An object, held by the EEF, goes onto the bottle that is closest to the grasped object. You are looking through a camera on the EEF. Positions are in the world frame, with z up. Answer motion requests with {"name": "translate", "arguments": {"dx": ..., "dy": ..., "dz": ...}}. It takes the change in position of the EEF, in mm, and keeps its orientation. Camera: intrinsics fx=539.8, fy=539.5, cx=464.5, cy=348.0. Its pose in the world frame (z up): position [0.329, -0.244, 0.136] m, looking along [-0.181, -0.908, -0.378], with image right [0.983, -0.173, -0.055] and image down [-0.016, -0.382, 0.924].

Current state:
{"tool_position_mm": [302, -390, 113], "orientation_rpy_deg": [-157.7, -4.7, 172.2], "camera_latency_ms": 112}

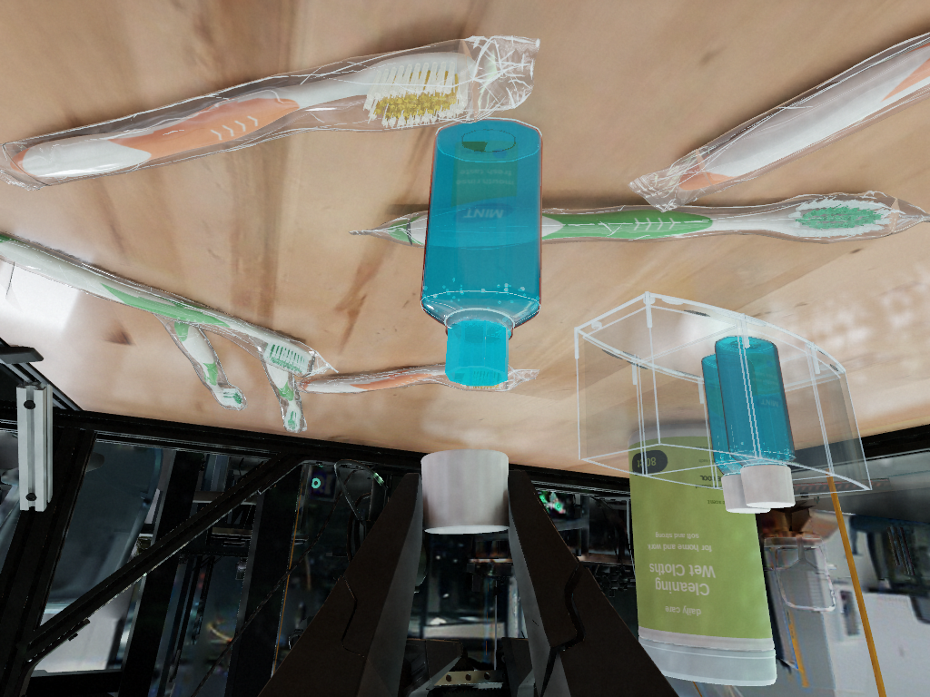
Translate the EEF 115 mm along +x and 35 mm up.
{"name": "translate", "arguments": {"dx": 115, "dy": 0, "dz": 35}}
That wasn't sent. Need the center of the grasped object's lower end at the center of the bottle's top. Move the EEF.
{"name": "translate", "arguments": {"dx": 2, "dy": 0, "dz": -23}}
